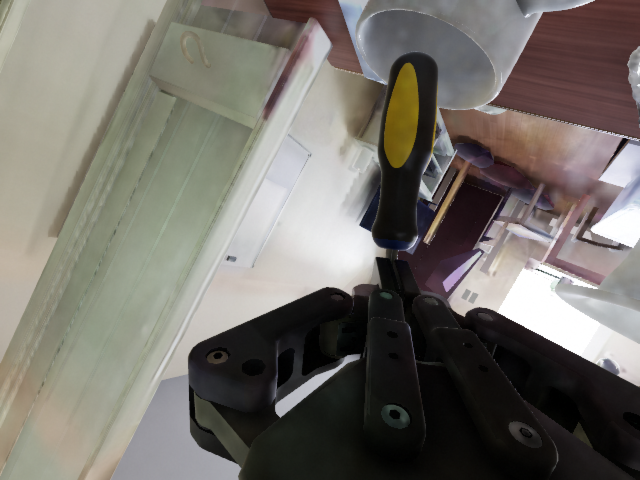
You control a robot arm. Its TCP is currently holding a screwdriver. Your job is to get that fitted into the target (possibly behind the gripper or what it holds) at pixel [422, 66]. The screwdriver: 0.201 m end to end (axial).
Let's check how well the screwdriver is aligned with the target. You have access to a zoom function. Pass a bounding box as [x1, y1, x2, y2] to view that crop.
[270, 0, 570, 300]
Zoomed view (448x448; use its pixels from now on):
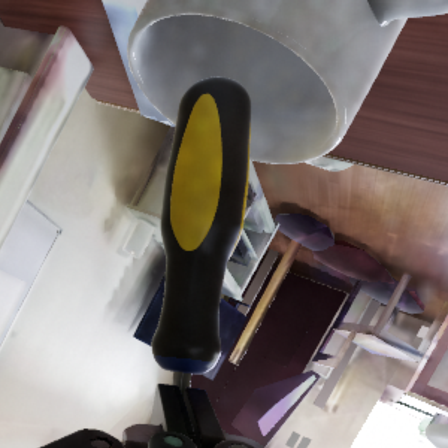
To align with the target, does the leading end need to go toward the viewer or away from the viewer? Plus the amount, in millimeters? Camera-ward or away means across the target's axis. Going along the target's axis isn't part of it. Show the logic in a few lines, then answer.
Leading end at (216, 88), target at (228, 99)
Gap along the axis ≈ 2.2 mm
Pushed straight in, it lands at (219, 82)
Its miss has a component of 11.5 px toward the viewer
Scale that way ≈ 1.56 px/mm
Offset = 11.5 / 1.56 = 7.4 mm
So: Away, 7.4 mm
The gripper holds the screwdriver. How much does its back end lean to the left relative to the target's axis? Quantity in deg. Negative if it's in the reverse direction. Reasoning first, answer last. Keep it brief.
Leading end at (216, 88)
50 mm back along its center line: (199, 231)
If it were straight, that would be at (147, 219)
The difference has a component of 50.9 px to the right
At about 2.88 px/mm, that's 50.9 / 2.88 = 17.7 mm
Its back end leans asin(17.7 / 50) = 21° that way, so its leading end points to the left
So: -21
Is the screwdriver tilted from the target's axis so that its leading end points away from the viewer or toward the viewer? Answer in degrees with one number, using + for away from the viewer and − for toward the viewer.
5
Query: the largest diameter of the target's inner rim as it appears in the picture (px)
217 px
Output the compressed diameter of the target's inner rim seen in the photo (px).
119 px
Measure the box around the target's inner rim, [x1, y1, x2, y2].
[134, 16, 336, 160]
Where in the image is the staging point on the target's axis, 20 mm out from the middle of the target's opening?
(201, 150)
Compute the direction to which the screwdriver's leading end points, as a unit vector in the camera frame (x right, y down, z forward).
[0.12, -0.99, 0.02]
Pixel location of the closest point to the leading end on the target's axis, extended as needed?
(225, 105)
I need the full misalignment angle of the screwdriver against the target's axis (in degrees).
21°
